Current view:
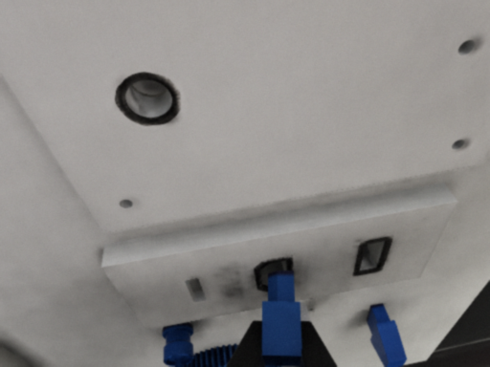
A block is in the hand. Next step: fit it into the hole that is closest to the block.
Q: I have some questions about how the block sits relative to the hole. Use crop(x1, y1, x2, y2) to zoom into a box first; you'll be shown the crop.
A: crop(200, 177, 390, 367)
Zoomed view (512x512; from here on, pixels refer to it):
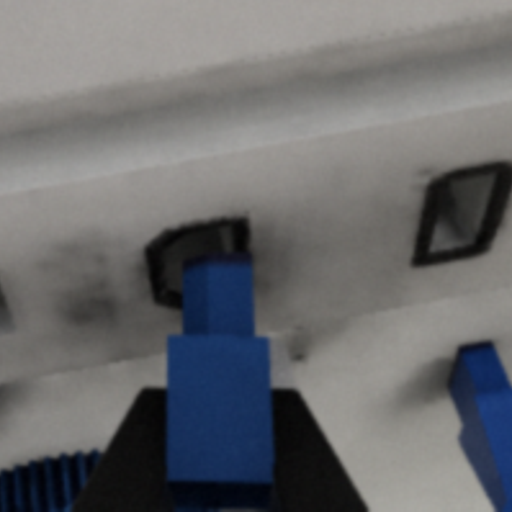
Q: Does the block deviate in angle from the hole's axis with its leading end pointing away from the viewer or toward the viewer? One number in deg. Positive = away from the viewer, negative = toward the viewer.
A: -9
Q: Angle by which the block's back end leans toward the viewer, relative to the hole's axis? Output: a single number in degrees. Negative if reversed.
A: -9
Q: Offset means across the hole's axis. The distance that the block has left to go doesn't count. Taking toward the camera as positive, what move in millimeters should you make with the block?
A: -2.0 mm
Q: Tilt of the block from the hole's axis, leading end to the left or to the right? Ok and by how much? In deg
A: right, 13°
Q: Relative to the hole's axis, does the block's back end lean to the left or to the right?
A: left
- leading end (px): (217, 276)
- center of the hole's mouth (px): (201, 266)
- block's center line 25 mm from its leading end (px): (220, 483)
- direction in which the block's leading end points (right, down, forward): [0.04, -0.83, 0.56]
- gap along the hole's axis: 0.0031 m
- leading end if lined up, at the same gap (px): (205, 286)
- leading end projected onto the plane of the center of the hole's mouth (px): (212, 256)
